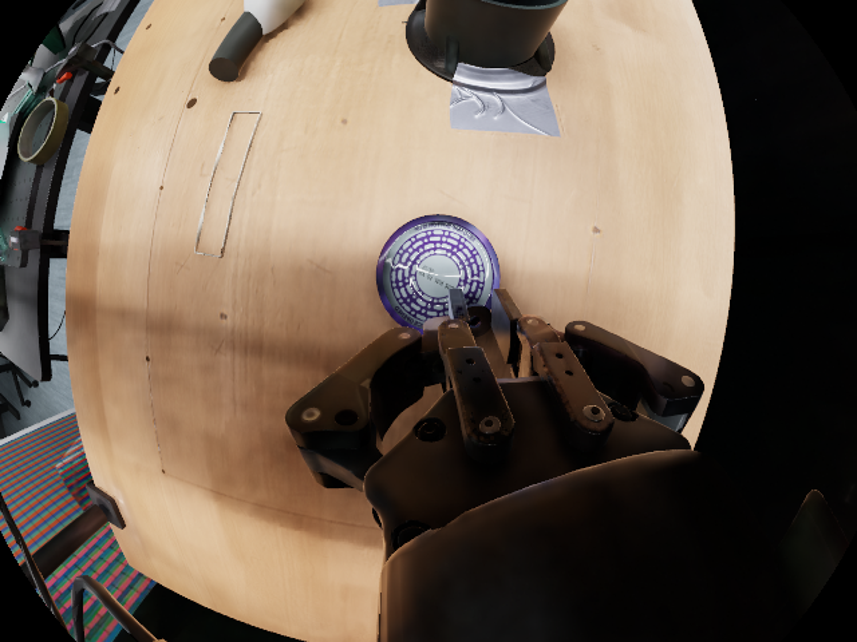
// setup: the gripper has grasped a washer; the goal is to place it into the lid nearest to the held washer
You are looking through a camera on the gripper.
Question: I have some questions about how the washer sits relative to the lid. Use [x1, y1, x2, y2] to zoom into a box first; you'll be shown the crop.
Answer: [280, 140, 640, 500]
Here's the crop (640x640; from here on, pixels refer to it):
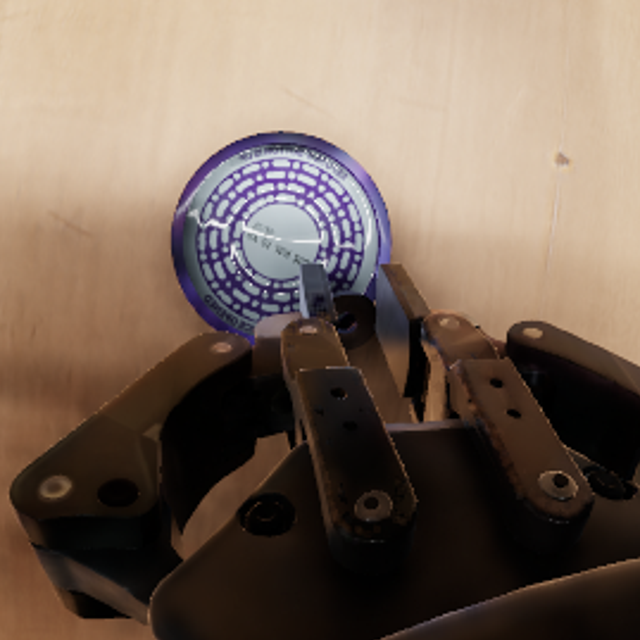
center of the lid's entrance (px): (282, 241)
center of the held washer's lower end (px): (344, 319)
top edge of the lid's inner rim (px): (282, 142)
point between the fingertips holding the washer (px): (345, 296)
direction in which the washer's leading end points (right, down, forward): [-0.04, -0.54, 0.84]
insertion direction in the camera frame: [-0.02, -0.12, 0.99]
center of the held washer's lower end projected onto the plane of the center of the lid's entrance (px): (342, 317)

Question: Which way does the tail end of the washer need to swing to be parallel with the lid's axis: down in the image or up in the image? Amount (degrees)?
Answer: Unclear from this view: probably between 87 degrees up and 7 degrees up. I'd look again from closer, or from another side.

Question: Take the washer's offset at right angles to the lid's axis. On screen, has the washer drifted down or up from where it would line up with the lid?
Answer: Down

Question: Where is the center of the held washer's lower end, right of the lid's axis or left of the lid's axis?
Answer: right

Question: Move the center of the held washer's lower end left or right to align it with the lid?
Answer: left

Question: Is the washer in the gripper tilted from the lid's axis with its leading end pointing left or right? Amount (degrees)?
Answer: Hard to tell from this view: somewhere between 52 degrees left and 27 degrees right. A closer look or another angle would help.
